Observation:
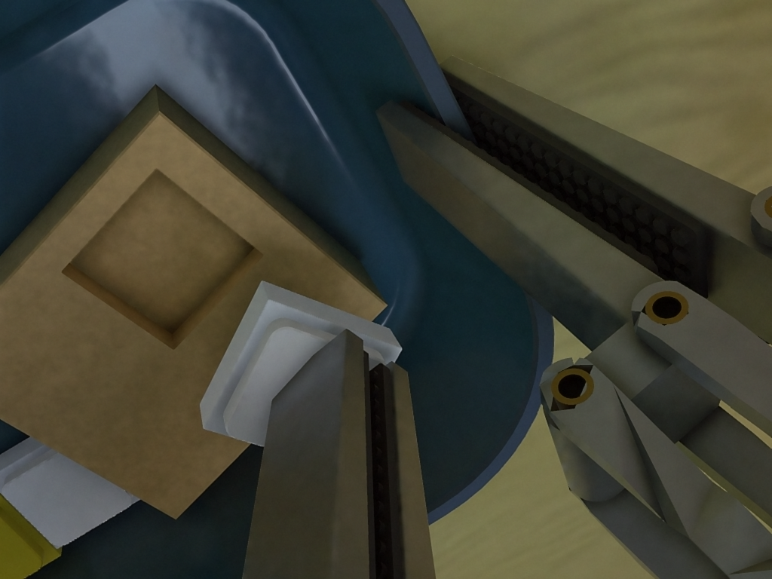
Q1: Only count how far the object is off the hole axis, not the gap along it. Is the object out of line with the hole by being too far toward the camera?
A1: No
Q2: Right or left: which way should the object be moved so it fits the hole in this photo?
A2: left
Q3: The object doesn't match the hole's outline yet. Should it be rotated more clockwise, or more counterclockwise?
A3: It should be rotated more clockwise.
